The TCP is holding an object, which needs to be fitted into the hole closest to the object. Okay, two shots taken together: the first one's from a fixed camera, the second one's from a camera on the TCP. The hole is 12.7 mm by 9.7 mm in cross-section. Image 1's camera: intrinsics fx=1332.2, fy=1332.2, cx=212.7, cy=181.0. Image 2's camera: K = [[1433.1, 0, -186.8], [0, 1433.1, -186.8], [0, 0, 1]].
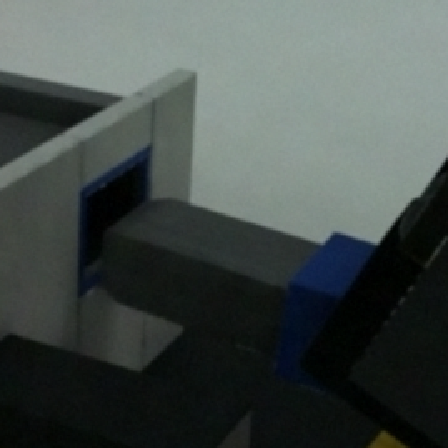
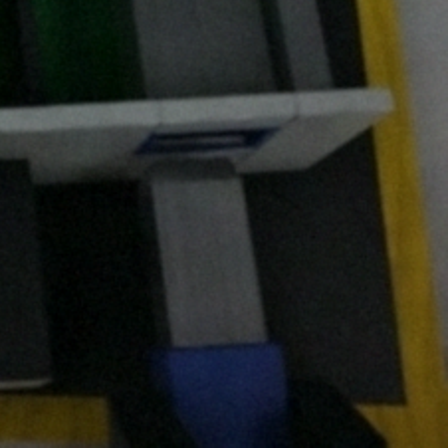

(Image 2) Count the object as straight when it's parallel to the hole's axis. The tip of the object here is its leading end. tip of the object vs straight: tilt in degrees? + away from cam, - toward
-4°

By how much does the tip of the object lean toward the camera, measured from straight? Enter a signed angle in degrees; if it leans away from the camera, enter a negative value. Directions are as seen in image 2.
4°

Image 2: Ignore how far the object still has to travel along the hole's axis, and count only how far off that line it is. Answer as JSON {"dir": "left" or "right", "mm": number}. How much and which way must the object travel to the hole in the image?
{"dir": "right", "mm": 3.1}

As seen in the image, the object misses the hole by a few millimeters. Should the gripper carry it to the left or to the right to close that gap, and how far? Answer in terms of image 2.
To the right, 3.1 mm

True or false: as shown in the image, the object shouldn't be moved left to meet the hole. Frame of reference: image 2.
True
